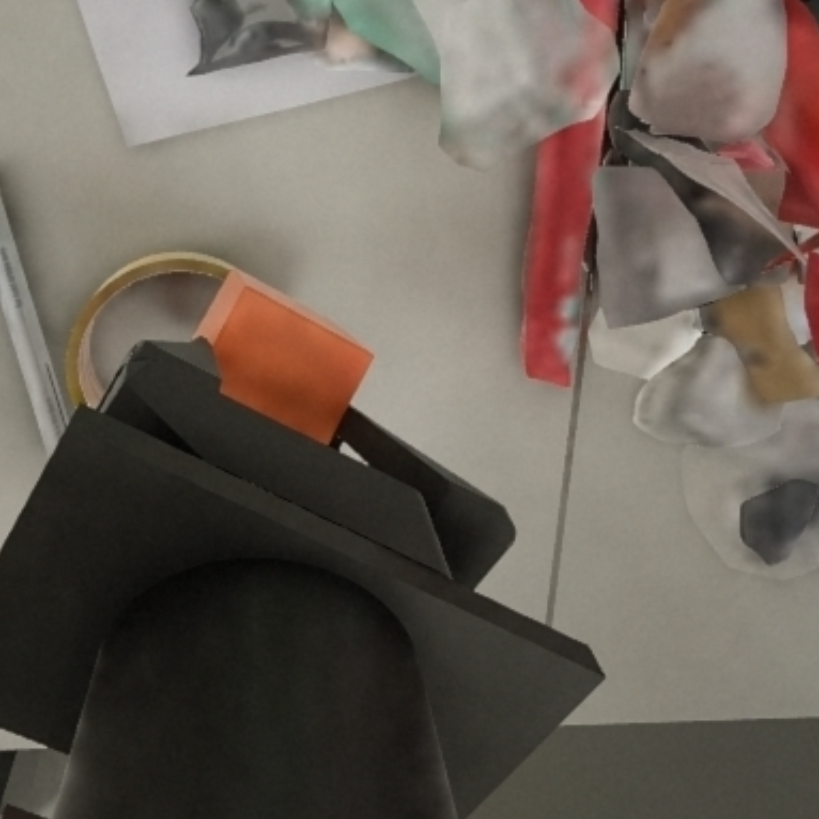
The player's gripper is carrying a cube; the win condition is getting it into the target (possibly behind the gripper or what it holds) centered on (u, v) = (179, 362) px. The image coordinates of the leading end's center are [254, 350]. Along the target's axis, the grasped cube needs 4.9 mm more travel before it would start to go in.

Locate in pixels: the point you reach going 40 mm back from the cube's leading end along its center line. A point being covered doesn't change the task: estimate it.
[267, 381]
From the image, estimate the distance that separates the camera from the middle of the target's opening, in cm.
24.1 cm
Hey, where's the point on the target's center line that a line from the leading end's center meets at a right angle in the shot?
[179, 366]
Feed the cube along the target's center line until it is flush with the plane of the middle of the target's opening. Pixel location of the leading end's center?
[252, 346]
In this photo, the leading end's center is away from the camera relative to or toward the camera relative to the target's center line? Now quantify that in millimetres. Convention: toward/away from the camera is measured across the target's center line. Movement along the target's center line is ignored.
Toward, 1.1 mm
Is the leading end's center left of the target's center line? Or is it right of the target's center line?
Right
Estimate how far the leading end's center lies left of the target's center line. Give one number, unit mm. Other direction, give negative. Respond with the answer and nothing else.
-29.7
